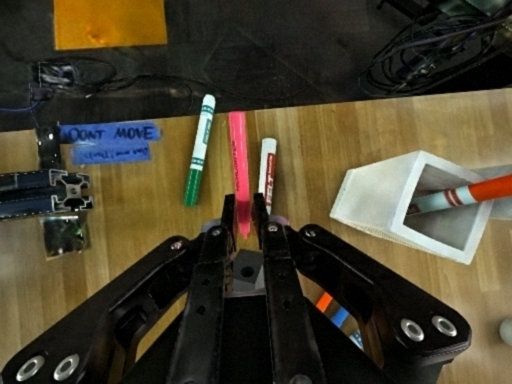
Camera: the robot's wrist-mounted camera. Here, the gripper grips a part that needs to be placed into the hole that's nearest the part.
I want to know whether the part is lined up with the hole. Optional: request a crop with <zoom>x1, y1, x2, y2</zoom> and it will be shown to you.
<zoom>180, 190, 300, 310</zoom>
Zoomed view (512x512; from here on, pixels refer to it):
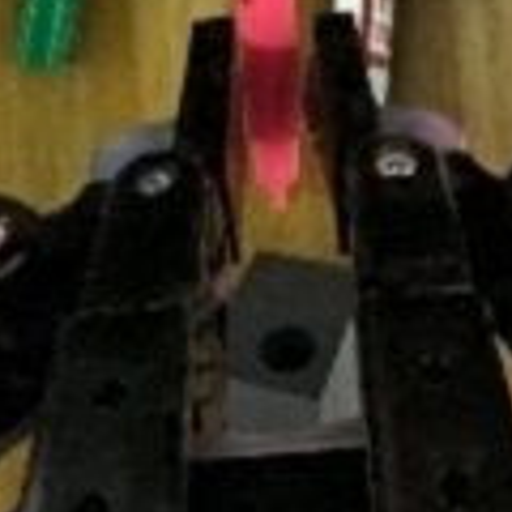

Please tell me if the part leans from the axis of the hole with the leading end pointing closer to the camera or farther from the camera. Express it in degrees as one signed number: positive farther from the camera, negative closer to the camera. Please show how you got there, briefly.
If it were straight, the part would be seen about 54° from end-on
It's seen about 45° from end-on
Its rear end leans 54 - 45 = 9° closer to the camera, so its leading end points farther from the camera
Final answer: +9

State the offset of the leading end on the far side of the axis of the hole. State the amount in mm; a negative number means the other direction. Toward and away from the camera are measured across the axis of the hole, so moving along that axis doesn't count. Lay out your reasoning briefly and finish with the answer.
Leading end at (280, 208), hole at (287, 348)
Gap along the axis ≈ 36.3 mm
Pushed straight in, it lands at (289, 348)
Its miss has a component of 0.2 px closer to the camera
Scale that way ≈ 3.64 px/mm
Offset = 0.2 / 3.64 = 0.1 mm
Final answer: -0.1

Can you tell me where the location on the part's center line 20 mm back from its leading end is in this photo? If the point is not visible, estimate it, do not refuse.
(274, 129)

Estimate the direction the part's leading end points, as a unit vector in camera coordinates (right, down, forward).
[0.02, 0.87, 0.49]

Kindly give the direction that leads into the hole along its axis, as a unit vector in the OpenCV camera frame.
[0.03, 0.93, 0.35]

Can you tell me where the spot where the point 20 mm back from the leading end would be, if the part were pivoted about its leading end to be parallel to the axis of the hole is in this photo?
(274, 120)

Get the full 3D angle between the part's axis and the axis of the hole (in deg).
9
